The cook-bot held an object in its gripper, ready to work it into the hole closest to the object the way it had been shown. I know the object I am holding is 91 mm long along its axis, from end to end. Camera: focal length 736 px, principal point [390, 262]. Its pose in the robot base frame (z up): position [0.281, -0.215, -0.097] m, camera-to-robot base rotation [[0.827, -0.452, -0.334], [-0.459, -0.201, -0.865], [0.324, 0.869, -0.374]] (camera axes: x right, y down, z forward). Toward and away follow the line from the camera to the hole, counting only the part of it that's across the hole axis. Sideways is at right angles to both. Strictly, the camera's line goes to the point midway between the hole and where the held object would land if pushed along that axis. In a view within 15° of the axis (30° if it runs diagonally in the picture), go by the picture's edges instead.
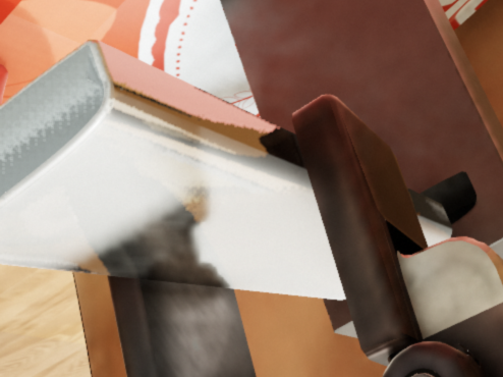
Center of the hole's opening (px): [412, 222]
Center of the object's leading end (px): [387, 254]
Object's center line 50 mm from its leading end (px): [246, 219]
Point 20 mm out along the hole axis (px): [369, 197]
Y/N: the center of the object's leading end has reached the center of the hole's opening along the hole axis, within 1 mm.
No
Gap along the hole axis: 10.1 mm
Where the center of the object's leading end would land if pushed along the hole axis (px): [408, 264]
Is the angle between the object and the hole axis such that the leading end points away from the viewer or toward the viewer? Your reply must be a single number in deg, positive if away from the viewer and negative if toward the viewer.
6
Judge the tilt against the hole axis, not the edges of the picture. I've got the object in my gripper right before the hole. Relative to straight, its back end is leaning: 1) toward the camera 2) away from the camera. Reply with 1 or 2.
1
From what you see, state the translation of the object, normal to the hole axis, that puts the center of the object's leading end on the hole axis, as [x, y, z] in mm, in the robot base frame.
[4.4, 0.0, -8.5]
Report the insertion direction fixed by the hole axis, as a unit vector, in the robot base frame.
[0.00, -1.00, 0.00]
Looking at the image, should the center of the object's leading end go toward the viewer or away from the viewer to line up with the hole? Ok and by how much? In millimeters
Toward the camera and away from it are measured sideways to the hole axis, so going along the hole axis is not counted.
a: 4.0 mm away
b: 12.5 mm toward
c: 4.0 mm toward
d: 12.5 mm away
a
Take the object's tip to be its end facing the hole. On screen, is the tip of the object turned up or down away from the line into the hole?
up
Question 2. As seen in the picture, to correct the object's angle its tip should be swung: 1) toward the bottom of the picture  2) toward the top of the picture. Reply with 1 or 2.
1
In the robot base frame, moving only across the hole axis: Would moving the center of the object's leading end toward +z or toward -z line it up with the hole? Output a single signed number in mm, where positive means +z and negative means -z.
-8.5
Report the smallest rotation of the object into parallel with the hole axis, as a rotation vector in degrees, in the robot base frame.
[-7, 0, 0]
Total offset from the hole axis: 9.6 mm
